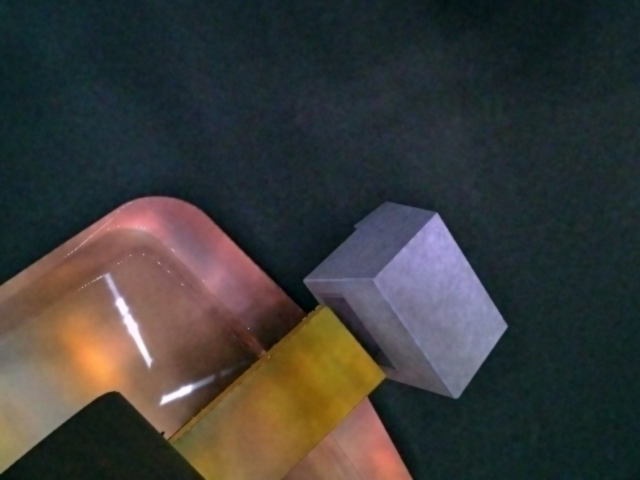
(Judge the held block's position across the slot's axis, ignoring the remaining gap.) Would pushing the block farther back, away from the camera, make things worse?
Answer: No
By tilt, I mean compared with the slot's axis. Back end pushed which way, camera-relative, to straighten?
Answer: Toward the camera.
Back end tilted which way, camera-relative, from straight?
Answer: Away from the camera.
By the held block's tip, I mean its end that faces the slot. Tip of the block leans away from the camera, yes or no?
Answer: No
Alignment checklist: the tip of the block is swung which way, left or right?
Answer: right
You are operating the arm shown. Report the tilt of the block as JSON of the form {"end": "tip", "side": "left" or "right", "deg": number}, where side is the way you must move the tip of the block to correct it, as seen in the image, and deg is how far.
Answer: {"end": "tip", "side": "left", "deg": 5}
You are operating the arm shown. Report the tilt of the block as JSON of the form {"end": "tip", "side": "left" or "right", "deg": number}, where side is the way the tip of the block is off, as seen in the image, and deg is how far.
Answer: {"end": "tip", "side": "right", "deg": 5}
